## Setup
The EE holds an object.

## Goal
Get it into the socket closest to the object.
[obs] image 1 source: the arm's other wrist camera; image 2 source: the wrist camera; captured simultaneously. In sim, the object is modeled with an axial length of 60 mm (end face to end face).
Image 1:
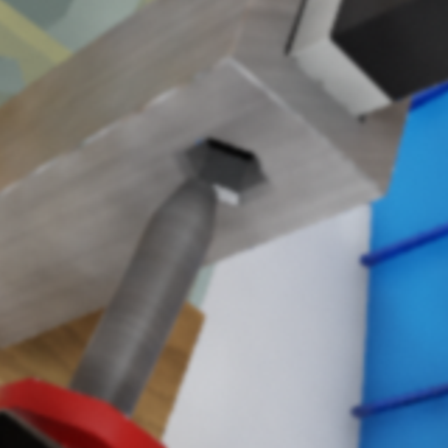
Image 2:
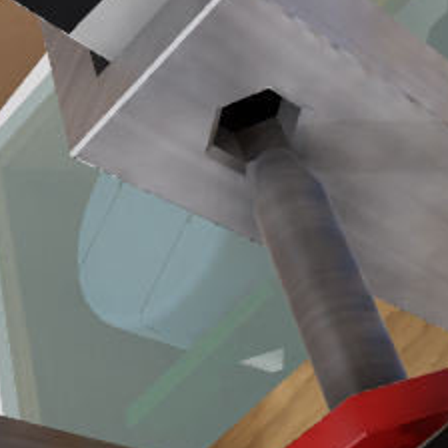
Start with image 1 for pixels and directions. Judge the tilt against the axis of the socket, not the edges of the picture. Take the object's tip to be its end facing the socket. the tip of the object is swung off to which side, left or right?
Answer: right
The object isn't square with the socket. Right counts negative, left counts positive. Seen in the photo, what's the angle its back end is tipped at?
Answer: 4°
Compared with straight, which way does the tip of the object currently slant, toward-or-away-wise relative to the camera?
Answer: Toward the camera
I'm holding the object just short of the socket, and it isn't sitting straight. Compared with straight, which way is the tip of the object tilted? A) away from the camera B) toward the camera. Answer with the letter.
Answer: B
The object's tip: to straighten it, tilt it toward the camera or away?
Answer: Away, by 2°.
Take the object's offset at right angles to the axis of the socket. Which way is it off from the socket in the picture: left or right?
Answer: Left
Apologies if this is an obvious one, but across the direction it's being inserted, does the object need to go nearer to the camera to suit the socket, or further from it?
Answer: nearer
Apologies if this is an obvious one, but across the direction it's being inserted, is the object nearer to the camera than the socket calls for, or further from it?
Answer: further
